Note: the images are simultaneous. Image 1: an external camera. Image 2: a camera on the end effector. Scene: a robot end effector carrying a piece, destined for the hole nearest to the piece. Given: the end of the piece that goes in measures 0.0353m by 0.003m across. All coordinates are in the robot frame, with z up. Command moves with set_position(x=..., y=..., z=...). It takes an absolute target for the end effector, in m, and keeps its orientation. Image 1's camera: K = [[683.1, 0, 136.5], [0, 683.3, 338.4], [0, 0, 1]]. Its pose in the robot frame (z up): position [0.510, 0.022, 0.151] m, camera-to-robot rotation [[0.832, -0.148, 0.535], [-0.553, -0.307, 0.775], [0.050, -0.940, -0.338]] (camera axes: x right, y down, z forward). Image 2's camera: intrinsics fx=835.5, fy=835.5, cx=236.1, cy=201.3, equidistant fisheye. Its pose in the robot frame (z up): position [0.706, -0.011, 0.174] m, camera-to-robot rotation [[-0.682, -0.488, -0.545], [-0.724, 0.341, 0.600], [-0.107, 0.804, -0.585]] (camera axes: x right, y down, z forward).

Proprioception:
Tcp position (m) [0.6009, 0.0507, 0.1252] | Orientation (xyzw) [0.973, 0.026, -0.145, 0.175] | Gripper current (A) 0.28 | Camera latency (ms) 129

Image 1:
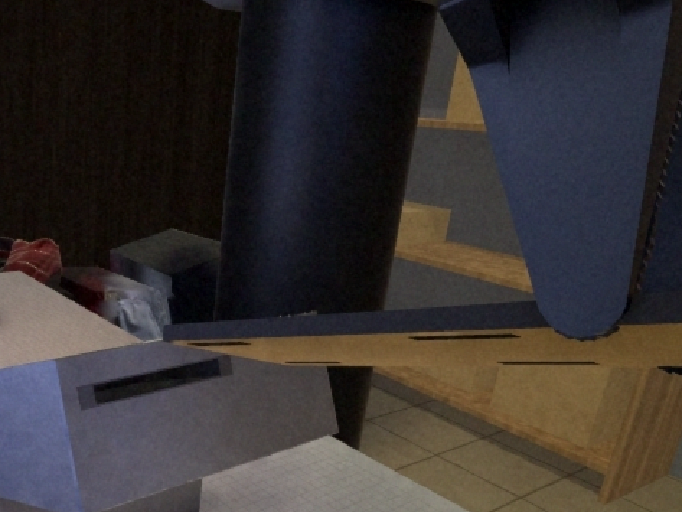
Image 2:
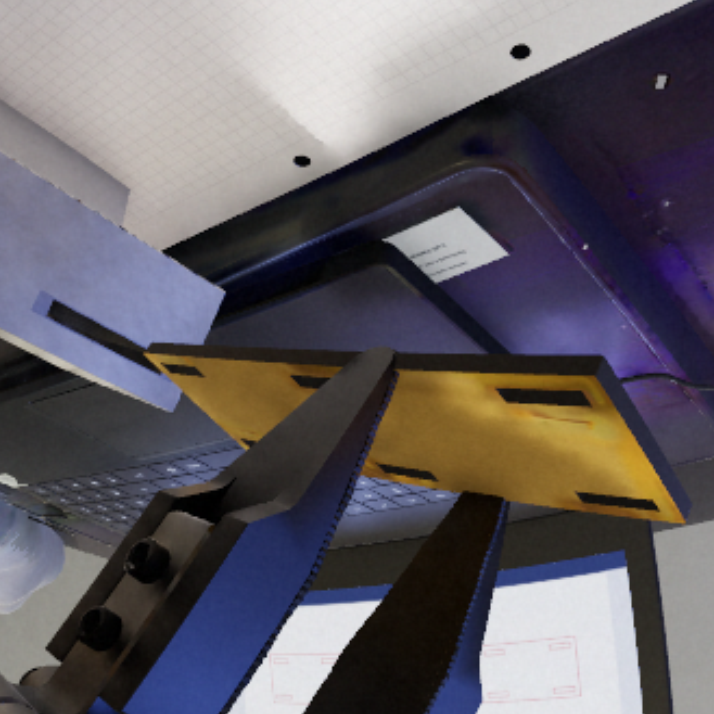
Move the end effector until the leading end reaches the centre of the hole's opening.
set_position(x=0.6071, y=0.0802, z=0.1056)
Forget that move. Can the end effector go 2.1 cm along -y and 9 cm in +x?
set_position(x=0.6909, y=0.0297, z=0.1252)
